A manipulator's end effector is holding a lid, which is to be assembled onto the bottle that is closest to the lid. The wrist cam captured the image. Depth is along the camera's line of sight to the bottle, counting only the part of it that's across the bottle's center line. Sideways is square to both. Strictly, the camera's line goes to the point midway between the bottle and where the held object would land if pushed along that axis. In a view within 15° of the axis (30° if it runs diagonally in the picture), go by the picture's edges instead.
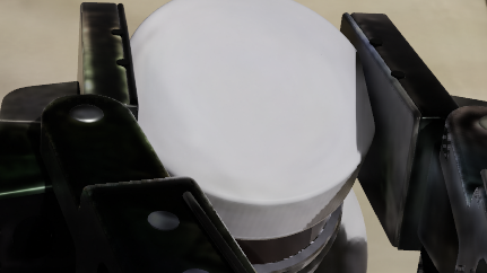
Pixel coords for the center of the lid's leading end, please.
[235, 124]

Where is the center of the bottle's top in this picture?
[241, 172]

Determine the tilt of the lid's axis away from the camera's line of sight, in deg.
33

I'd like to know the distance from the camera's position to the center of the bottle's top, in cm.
17.7 cm

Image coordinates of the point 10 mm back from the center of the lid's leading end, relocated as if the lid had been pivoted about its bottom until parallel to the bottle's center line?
[245, 95]

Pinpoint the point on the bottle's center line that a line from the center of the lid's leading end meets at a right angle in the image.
[253, 141]

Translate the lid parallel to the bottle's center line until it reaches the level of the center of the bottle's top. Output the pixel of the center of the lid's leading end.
[225, 155]

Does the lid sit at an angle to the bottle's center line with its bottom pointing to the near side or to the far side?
near side

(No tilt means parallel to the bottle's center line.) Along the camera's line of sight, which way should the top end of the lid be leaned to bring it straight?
Toward the camera

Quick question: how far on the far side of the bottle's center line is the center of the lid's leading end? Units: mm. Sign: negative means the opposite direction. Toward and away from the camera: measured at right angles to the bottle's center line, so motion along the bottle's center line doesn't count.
2

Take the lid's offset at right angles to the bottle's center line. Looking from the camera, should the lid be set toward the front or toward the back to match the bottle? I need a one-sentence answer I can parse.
It should be set toward the front.
